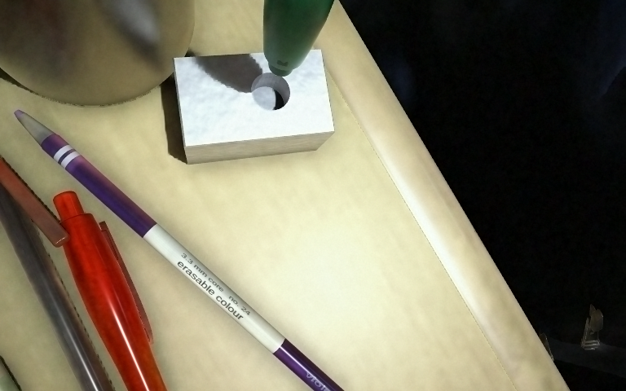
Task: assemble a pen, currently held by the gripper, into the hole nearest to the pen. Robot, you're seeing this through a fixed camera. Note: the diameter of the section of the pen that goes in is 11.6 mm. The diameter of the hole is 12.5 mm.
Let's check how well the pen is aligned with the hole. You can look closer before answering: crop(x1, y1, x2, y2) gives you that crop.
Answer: crop(190, 0, 370, 180)
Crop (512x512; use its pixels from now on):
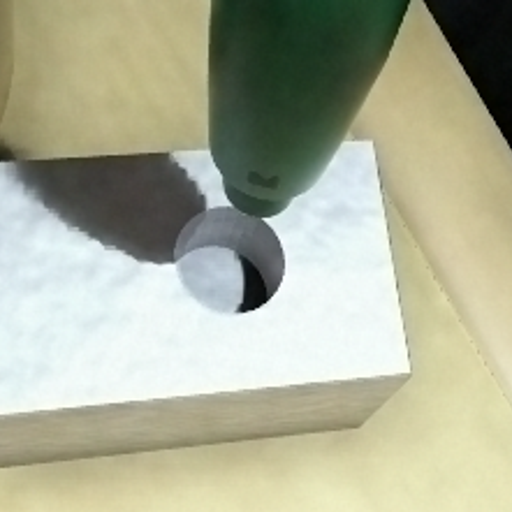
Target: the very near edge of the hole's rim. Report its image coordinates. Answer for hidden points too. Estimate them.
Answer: (211, 309)
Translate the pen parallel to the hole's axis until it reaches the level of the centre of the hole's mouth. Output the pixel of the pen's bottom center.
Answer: (229, 263)
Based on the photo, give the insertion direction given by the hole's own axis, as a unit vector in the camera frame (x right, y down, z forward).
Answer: [-0.22, 0.12, 0.97]
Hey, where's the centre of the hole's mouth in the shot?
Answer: (230, 259)
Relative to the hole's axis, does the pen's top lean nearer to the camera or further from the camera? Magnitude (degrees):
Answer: 1 degree further
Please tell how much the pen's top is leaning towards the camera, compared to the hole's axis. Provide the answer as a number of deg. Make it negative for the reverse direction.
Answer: -1
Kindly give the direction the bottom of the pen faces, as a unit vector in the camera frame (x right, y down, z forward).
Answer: [-0.18, 0.16, 0.97]
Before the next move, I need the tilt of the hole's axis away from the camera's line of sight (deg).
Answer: 21
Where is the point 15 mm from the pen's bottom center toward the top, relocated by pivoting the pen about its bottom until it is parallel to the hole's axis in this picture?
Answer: (283, 120)
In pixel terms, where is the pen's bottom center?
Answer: (257, 189)
